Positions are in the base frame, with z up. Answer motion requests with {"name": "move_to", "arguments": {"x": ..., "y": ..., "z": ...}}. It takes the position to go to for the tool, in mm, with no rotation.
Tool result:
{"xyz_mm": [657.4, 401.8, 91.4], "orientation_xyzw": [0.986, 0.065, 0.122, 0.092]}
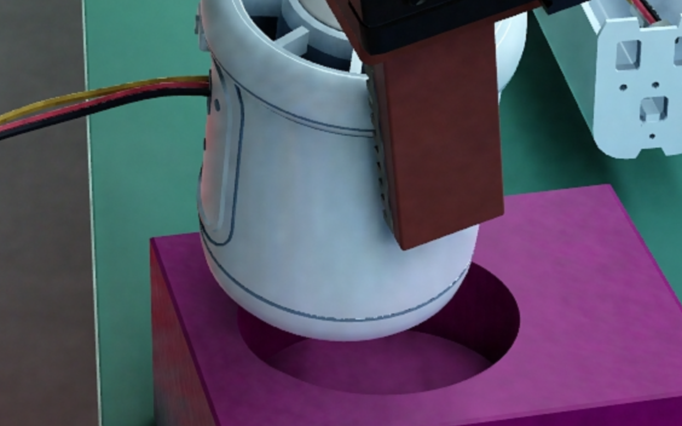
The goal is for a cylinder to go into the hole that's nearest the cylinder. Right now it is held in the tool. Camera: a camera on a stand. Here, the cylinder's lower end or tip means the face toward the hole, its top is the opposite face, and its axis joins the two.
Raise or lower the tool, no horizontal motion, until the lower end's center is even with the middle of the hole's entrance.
{"name": "move_to", "arguments": {"x": 657.4, "y": 401.8, "z": 78.8}}
